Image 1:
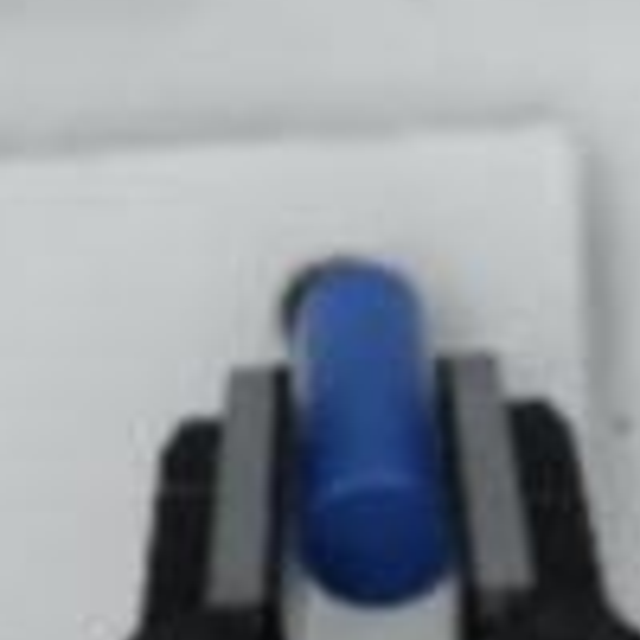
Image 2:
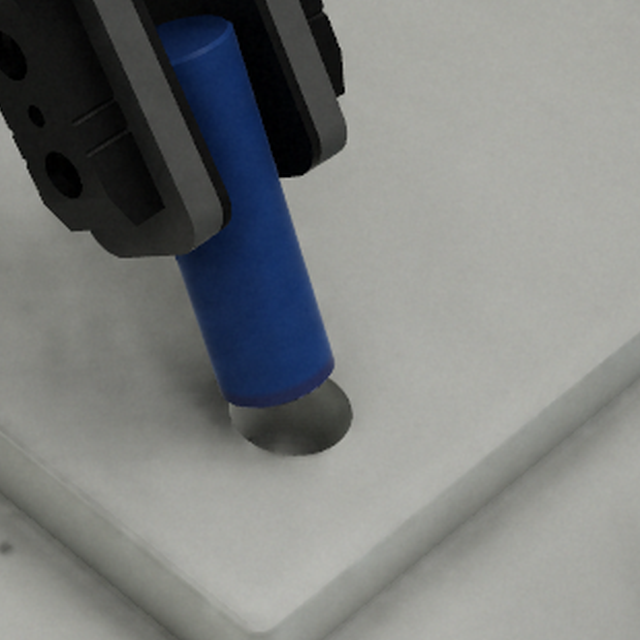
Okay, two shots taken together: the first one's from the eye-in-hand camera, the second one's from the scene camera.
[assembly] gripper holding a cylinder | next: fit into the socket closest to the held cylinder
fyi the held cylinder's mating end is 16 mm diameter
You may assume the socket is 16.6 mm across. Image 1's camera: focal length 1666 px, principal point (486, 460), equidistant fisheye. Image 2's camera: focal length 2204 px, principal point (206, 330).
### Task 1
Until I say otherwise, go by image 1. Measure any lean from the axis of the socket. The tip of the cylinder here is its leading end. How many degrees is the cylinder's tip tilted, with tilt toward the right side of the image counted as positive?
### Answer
-3°
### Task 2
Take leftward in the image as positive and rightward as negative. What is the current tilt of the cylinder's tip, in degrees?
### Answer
3°
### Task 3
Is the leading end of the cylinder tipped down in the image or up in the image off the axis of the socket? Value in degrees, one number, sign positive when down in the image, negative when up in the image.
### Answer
-27
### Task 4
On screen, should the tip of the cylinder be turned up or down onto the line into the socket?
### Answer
down
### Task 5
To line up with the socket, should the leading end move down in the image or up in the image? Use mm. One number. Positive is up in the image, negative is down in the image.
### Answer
+0.3
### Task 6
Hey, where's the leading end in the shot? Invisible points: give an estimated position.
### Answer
(361, 320)
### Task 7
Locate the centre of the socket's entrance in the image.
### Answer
(339, 318)
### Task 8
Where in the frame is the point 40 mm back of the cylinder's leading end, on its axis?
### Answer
(373, 492)
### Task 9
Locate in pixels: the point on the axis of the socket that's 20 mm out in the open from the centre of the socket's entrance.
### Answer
(333, 317)
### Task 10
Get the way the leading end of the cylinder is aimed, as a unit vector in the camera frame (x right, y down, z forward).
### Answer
[-0.09, -0.52, 0.85]
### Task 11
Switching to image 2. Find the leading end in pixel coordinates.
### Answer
(278, 378)
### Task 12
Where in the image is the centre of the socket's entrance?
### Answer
(290, 409)
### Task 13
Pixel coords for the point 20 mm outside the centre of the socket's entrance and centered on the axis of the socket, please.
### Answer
(304, 305)
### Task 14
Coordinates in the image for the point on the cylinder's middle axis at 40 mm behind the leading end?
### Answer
(194, 111)
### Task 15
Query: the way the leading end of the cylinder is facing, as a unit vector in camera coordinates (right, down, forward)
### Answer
[0.28, 0.86, 0.43]
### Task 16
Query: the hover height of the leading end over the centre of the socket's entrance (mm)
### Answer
7.8 mm
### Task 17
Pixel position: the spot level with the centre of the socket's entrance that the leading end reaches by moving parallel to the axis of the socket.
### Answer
(273, 418)
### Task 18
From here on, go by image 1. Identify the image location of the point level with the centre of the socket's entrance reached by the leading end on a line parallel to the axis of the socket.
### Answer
(363, 320)
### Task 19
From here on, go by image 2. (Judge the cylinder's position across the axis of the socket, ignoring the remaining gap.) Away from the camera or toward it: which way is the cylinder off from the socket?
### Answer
toward
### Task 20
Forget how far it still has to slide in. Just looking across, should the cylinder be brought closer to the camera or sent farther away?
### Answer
farther away
